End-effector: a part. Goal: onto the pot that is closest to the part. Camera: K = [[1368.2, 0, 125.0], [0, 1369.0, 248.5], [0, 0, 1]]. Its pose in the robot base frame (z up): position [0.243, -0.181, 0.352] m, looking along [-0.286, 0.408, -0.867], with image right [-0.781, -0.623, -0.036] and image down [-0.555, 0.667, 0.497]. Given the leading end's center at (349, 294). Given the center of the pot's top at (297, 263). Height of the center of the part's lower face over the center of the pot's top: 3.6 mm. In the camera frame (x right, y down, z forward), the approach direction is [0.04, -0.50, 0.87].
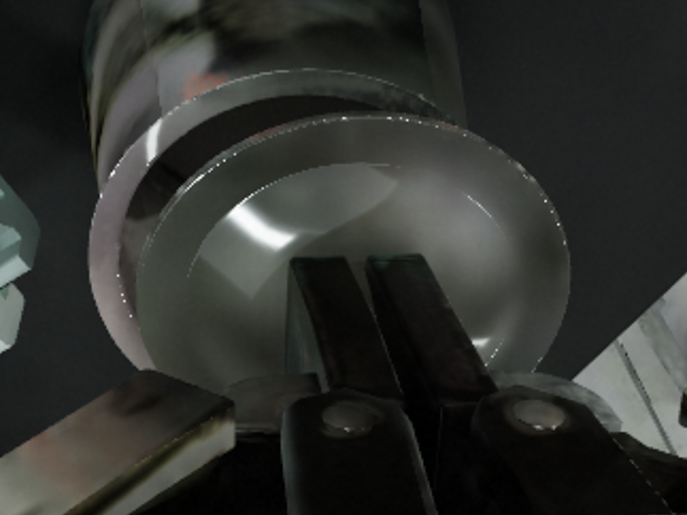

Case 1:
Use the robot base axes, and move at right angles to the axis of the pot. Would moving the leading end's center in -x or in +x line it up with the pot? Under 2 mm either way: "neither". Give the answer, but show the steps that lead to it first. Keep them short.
Move right ≈ -5.9 mm, along [-0.63, -0.78, 0.00]
Move away from the camera ≈ -3.8 mm, along [-0.78, 0.63, 0.00]
x: -5.9 × -0.63 + -3.8 × -0.78 = 6.7 mm
Final answer: +x
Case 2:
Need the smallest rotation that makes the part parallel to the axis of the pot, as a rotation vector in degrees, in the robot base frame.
[4, 3, 0]
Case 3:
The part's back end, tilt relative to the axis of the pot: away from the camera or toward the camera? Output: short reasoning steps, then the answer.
Leading end at (349, 294)
10 mm back along its center line: (357, 343)
If it were straight, that would be at (357, 337)
The difference has a component of 6.2 px away from the camera
At about 6.72 px/mm, that's 6.2 / 6.72 = 0.9 mm
Its back end leans asin(0.9 / 10) = 5° that way, so its leading end points toward the camera
Final answer: Away
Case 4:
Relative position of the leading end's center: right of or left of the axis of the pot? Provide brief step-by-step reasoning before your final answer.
Leading end at (349, 294), pot at (297, 263)
Gap along the axis ≈ 3.6 mm
Pushed straight on, it lands at (346, 280)
Its miss has a component of 45.4 px right
Scale that way ≈ 7.67 px/mm
Offset = 45.4 / 7.67 = 5.9 mm
Final answer: Right
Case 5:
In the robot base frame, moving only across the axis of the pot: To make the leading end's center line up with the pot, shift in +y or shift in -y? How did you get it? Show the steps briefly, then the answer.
Move right ≈ -5.9 mm, along [-0.63, -0.78, 0.00]
Move away from the camera ≈ -3.8 mm, along [-0.78, 0.63, 0.00]
y: -5.9 × -0.78 + -3.8 × 0.63 = 2.2 mm
Final answer: +y
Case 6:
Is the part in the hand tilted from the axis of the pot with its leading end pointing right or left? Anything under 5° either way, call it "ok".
ok
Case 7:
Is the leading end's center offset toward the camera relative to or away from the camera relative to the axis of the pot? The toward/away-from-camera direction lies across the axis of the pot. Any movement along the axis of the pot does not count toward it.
Away
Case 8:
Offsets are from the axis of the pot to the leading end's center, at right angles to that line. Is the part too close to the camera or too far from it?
Too far
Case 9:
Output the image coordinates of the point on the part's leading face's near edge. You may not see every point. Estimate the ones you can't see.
(319, 111)
